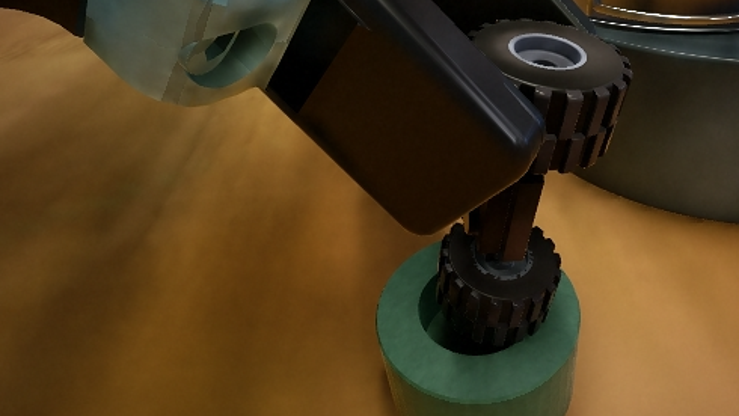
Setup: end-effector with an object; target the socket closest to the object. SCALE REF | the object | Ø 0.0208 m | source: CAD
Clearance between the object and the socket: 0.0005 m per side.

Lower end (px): (492, 294)
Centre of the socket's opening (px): (476, 302)
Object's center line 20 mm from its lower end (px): (509, 217)
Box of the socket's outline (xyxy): [418, 259, 535, 355]
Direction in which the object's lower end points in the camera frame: [-0.10, 0.78, 0.61]
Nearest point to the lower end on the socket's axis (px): (476, 294)
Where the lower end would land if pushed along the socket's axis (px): (492, 303)
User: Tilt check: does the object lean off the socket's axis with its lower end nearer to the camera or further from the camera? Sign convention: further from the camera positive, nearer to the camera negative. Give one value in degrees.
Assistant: 5
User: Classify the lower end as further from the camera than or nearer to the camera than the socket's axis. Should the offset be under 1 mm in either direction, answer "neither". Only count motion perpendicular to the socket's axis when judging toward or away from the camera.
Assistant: neither
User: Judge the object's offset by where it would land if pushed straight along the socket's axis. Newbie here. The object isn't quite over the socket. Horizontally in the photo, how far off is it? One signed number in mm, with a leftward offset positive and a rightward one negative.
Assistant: -3 mm
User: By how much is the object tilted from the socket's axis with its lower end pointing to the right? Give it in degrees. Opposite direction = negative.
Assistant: -9
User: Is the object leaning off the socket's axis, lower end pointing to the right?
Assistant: No
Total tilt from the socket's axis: 10°
